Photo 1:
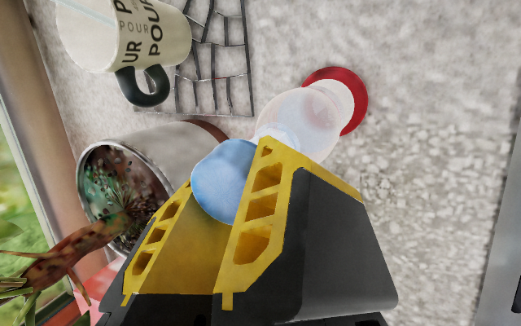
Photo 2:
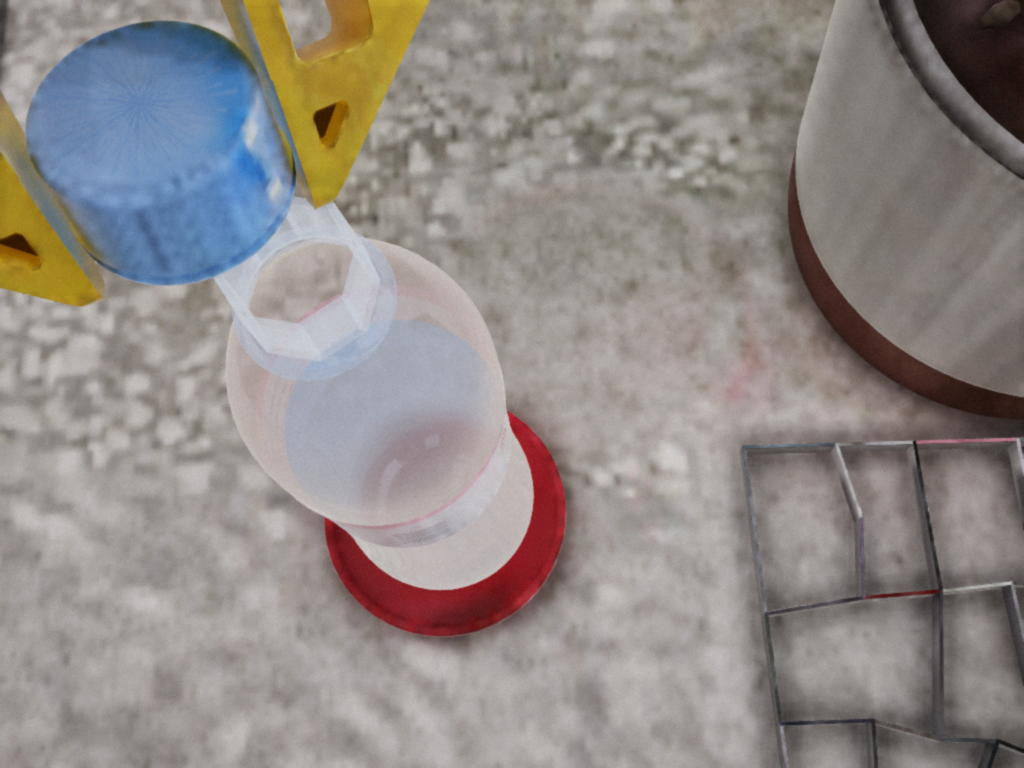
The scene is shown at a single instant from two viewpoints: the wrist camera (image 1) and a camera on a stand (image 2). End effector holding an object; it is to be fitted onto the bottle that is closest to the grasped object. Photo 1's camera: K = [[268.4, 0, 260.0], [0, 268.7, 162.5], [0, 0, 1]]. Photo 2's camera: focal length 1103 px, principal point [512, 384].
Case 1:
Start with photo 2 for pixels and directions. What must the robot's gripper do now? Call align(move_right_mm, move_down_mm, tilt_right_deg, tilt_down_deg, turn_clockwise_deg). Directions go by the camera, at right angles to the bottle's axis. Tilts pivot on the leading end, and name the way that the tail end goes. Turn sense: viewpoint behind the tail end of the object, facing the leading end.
align(5.0, -5.1, -1, 9, 0)
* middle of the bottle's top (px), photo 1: [264, 157]
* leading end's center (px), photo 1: [244, 171]
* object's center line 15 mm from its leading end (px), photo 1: [227, 190]
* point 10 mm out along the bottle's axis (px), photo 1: [257, 162]
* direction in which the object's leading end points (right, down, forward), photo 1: [0.40, -0.47, 0.79]
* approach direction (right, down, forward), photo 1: [0.40, -0.32, 0.86]
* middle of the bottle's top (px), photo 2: [288, 260]
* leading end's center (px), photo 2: [186, 193]
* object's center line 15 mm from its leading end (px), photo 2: [150, 123]
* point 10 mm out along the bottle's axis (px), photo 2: [272, 235]
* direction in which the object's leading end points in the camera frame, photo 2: [0.06, 0.46, 0.89]
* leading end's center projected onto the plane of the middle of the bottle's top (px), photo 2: [257, 288]
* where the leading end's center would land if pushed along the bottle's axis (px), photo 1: [272, 149]
